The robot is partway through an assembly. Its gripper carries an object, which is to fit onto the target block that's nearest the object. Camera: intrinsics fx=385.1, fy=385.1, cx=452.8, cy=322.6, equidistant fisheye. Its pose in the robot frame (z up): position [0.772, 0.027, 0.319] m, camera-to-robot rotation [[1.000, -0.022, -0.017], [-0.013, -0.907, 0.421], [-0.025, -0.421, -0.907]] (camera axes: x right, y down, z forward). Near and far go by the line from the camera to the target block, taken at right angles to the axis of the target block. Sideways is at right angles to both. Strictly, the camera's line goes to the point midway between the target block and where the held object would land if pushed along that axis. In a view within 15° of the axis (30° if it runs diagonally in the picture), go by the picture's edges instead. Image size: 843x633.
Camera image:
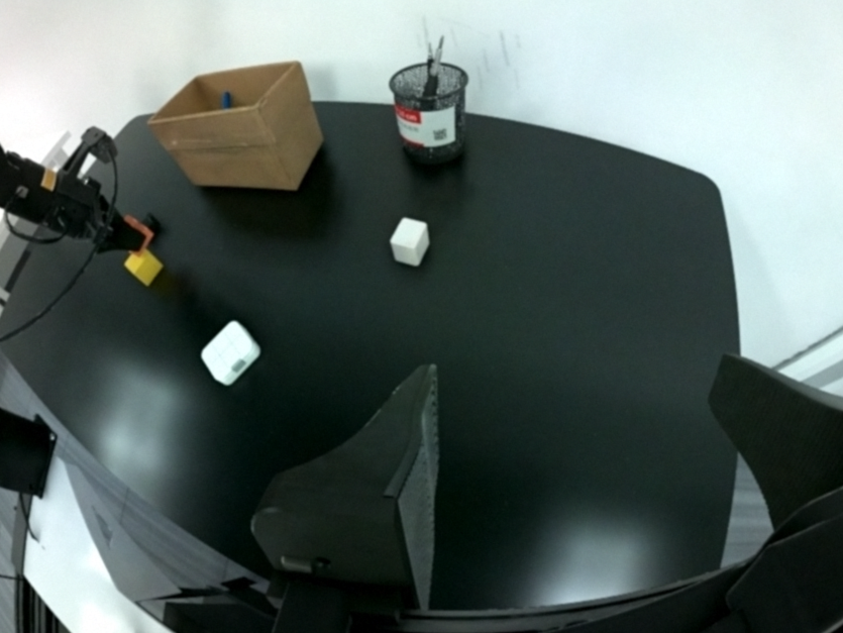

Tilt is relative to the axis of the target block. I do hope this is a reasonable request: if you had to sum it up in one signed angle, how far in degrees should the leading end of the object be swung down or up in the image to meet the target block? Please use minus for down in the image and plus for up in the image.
-11°
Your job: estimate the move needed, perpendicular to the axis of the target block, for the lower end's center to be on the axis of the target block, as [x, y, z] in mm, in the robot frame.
[-12.3, -15.9, 0.0]
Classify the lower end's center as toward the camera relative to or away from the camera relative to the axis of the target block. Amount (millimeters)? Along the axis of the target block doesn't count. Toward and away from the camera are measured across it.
Hard to tell from this view: somewhere between 4 mm toward and 7 mm away. I'd look again from closer, or from another side.
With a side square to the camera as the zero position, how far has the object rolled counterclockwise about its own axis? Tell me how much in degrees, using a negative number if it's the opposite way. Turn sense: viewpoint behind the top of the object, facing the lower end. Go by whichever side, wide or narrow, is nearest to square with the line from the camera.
-4
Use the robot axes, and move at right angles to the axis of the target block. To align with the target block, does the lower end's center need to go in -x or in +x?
-x
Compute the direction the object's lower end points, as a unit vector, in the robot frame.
[0.08, 0.17, -0.98]
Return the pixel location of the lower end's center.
(141, 241)
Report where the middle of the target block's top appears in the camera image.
(136, 258)
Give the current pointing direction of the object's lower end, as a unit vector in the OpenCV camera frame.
[0.10, 0.26, 0.96]
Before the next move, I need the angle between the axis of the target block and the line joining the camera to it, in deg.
58
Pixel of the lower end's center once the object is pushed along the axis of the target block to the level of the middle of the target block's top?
(146, 246)
